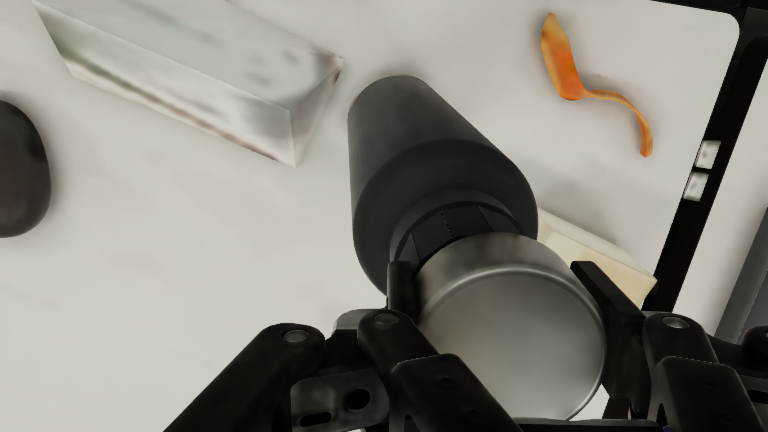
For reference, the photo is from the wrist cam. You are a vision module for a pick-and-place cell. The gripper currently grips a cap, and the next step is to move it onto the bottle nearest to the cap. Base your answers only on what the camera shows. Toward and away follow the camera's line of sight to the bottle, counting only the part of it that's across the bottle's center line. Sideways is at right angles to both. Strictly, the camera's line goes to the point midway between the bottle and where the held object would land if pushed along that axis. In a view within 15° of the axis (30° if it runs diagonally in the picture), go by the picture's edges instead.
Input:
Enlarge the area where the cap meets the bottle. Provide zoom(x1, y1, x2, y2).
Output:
zoom(310, 112, 630, 432)
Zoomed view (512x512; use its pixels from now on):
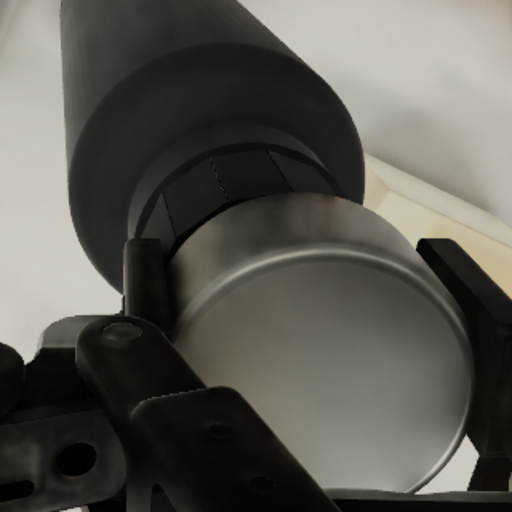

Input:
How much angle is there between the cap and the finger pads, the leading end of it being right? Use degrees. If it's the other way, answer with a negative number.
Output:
2

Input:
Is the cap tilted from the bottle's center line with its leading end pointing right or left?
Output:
right

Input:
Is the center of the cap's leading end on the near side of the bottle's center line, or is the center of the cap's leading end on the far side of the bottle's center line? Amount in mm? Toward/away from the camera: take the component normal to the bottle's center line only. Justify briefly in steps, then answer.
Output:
Leading end at [292, 324], bottle at [269, 302]
Gap along the axis ≈ 5.5 mm
Pushed straight on, it lands at [284, 308]
Its miss has a component of 12.0 px to the far side
Scale that way ≈ 4.67 px/mm
Offset = 12.0 / 4.67 = 2.6 mm
So: far side, 2.6 mm

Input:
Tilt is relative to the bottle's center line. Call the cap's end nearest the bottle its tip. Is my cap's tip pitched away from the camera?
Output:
Yes.
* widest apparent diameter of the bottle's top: 239 px
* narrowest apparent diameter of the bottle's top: 203 px
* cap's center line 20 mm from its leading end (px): [312, 382]
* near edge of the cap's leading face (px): [235, 204]
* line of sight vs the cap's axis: 28 degrees
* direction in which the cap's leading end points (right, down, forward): [0.03, -0.29, 0.96]
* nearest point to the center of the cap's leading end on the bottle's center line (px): [276, 317]
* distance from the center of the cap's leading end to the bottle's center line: 3.2 mm
